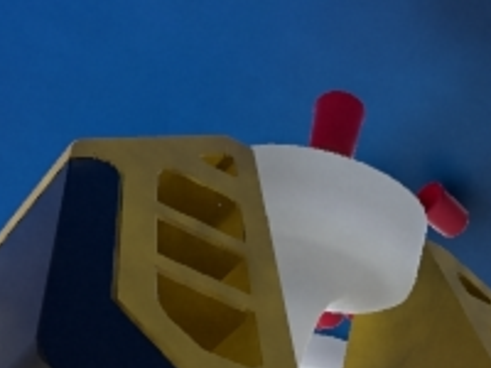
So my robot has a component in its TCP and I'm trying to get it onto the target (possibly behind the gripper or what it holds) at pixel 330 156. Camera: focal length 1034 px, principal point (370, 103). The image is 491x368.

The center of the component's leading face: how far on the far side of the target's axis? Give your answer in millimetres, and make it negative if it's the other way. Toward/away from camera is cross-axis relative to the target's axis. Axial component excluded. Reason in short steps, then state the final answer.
Leading end at (321, 200), target at (330, 156)
Gap along the axis ≈ 10.6 mm
Pushed straight on, it lands at (332, 148)
Its miss has a component of 8.6 px toward the camera
Scale that way ≈ 4.29 px/mm
Offset = 8.6 / 4.29 = 2.0 mm
=> -2.0

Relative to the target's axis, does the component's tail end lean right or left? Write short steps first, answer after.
Leading end at (321, 200)
10 mm back along its center line: (303, 262)
If it were straight, that would be at (309, 254)
The difference has a component of 4.8 px left
At about 7.07 px/mm, that's 4.8 / 7.07 = 0.7 mm
Its tail end leans asin(0.7 / 10) = 4° that way, so its leading end points right
=> Left

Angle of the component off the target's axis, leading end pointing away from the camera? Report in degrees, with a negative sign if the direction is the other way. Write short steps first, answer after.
If it were straight, the component would be seen about 51° from end-on
It's seen about 66° from end-on
Its tail end leans 66 - 51 = 15° away from the camera, so its leading end points toward the camera
=> -15
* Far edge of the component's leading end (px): (314, 241)
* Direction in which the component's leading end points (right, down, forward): [0.23, -0.83, 0.50]
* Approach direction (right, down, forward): [0.12, -0.70, 0.71]
